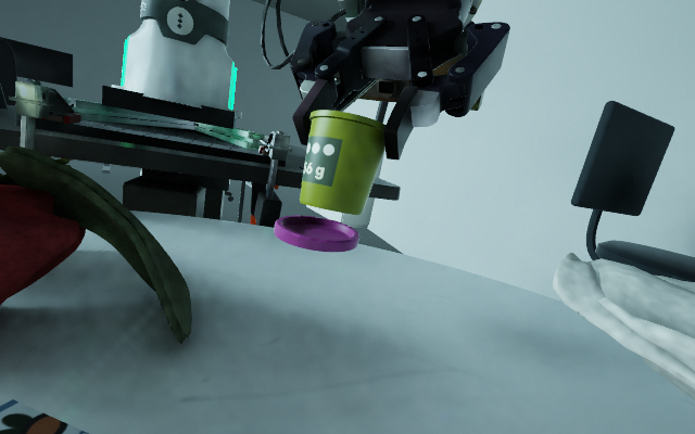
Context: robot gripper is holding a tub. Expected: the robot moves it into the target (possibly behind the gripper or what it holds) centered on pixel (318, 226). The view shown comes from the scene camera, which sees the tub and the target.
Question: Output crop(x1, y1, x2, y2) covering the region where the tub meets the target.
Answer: crop(240, 130, 410, 300)
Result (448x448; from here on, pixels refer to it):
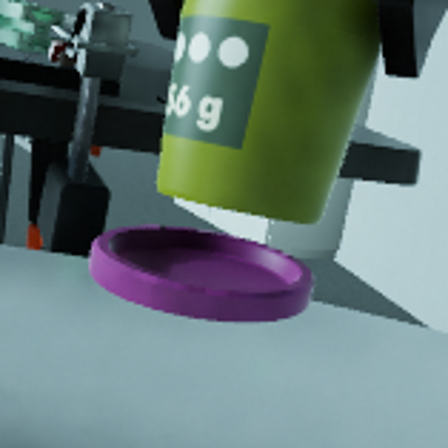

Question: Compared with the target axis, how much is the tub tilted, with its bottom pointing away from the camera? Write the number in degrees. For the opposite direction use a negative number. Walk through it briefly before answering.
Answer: If it were straight, the tub would be seen about 79° from end-on
It's seen about 87° from end-on
Its upper end leans 87 - 79 = 8° farther from the camera, so its bottom points closer to the camera
Final answer: -8

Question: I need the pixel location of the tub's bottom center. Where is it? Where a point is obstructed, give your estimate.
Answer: (238, 207)

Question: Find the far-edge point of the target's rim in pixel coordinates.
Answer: (211, 233)

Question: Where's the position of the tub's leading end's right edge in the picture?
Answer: (321, 224)

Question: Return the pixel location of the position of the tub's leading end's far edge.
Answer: (238, 202)

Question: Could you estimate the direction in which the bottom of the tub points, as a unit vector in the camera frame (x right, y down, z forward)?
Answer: [-0.20, 0.98, 0.08]

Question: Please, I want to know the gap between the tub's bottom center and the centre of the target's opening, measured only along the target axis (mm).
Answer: 12.3 mm

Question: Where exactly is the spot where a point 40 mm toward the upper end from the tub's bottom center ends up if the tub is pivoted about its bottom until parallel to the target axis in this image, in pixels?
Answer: (271, 21)

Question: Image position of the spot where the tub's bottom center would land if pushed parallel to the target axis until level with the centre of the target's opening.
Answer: (229, 260)
